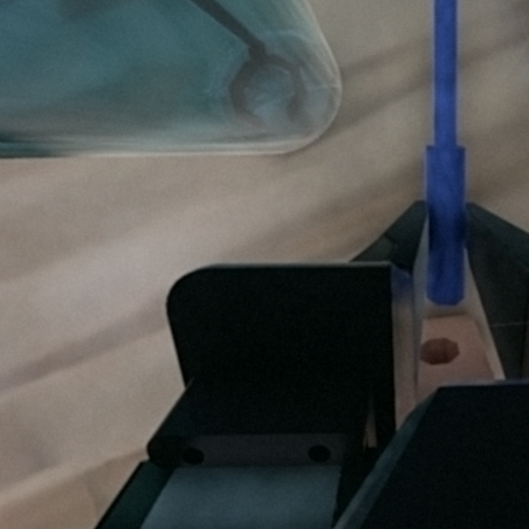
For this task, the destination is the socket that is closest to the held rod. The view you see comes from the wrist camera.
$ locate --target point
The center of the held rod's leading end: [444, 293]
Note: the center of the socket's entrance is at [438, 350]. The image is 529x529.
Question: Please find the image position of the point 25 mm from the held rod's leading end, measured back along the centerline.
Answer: [444, 227]

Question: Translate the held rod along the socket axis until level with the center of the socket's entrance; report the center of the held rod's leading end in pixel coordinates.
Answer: [452, 356]

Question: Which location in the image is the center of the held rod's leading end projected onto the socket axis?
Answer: [431, 290]

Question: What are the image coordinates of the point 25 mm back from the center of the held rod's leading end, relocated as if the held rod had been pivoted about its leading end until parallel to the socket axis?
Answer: [436, 224]

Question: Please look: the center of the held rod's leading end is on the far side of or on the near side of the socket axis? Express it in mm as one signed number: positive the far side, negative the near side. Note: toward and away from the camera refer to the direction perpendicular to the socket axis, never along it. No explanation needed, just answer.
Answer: -4.0

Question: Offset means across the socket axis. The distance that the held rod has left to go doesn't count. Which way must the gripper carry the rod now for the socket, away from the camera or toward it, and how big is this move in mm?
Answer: Away from the camera, 4.0 mm.

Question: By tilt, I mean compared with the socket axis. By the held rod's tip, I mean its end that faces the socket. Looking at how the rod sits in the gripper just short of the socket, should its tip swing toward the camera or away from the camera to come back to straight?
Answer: Its tip should swing 11° toward the camera.

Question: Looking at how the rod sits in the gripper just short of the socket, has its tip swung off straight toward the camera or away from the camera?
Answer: Its tip has swung 11° away from the camera.

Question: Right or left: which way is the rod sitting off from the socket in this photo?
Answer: right

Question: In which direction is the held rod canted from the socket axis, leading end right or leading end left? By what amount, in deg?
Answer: 7° left
